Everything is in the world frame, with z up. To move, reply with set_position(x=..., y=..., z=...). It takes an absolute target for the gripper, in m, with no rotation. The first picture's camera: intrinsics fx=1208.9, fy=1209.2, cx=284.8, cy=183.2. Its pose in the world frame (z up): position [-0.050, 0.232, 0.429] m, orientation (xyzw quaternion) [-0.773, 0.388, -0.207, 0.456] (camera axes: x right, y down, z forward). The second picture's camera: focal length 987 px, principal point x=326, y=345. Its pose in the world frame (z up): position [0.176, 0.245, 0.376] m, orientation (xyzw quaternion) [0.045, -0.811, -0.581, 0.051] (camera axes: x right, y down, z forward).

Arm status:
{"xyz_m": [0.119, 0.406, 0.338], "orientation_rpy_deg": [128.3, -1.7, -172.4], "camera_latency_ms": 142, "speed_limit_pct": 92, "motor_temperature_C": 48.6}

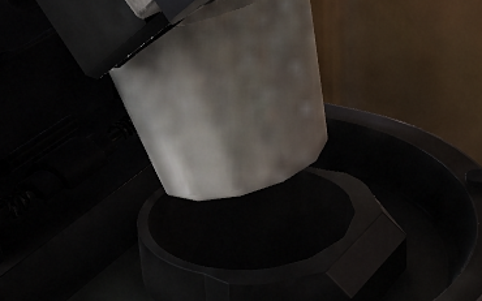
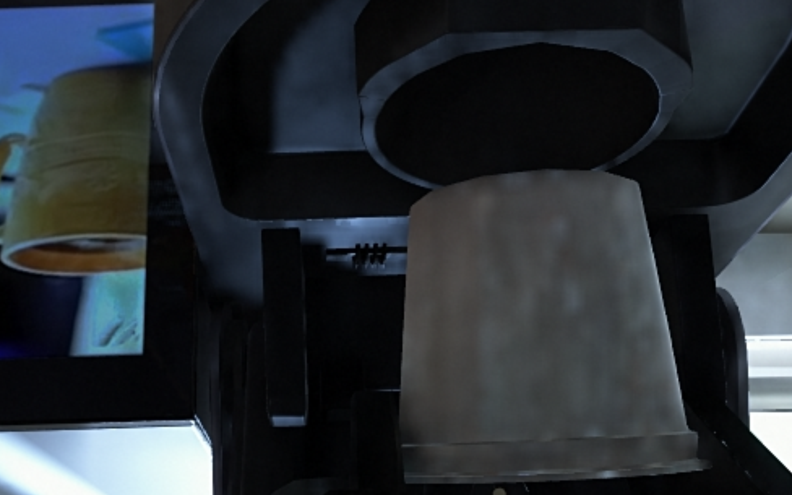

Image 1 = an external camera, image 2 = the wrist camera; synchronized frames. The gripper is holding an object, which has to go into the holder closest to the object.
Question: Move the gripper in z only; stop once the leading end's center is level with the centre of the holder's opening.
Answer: set_position(x=0.119, y=0.406, z=0.325)
